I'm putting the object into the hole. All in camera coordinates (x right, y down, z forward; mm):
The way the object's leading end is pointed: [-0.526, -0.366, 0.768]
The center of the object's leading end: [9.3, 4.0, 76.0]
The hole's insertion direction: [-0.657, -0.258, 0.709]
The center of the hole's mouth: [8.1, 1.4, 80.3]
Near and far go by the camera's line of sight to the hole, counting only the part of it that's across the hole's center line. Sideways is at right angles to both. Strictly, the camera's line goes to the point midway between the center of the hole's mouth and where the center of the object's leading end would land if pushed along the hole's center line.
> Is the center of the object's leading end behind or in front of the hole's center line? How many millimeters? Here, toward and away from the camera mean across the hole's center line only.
1.5 mm in front

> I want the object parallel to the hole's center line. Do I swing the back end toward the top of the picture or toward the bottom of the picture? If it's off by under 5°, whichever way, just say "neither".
up

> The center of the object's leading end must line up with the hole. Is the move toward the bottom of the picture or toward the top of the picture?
up

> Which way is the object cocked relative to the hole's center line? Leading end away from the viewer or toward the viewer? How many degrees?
5.9° away
